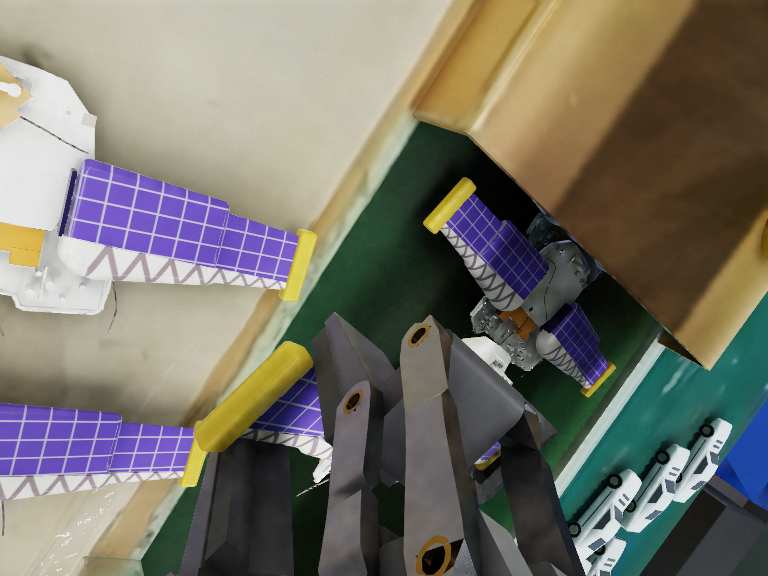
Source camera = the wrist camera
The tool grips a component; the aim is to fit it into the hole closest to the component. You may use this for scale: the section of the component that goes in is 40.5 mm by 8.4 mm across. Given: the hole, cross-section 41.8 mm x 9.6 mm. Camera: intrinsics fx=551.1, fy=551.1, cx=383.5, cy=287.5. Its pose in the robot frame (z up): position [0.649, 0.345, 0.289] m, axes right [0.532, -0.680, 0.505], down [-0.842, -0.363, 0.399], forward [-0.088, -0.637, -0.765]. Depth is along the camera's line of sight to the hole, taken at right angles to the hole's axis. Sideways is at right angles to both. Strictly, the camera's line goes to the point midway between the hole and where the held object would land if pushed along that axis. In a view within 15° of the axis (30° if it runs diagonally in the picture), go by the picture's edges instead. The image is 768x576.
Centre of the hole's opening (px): (494, 462)
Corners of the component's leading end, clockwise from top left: (475, 462), (515, 426), (523, 435), (482, 471)
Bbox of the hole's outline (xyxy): [471, 438, 518, 485]
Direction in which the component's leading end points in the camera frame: [0.42, 0.30, 0.85]
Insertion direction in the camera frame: [0.44, 0.19, 0.88]
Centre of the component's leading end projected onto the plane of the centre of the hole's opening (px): (504, 447)
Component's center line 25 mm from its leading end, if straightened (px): (489, 451)
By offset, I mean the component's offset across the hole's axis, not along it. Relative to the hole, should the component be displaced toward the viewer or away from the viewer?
Away from the viewer
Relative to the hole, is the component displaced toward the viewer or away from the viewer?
Toward the viewer
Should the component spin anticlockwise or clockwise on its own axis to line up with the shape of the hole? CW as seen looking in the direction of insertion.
Anticlockwise
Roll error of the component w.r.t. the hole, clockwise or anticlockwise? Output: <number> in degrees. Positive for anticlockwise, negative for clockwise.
-2
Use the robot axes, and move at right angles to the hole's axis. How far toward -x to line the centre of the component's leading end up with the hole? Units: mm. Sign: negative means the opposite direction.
14
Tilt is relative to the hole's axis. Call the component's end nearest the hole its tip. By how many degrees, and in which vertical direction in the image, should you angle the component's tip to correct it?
6° up
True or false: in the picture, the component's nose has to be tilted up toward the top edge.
True
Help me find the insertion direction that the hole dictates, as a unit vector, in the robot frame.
[0.00, -0.93, -0.37]
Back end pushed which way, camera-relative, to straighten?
Away from the camera.
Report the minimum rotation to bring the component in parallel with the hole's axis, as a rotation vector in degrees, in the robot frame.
[3, -2, 6]
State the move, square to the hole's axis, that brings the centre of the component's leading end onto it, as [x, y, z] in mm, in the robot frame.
[-13.5, 0.1, -0.2]
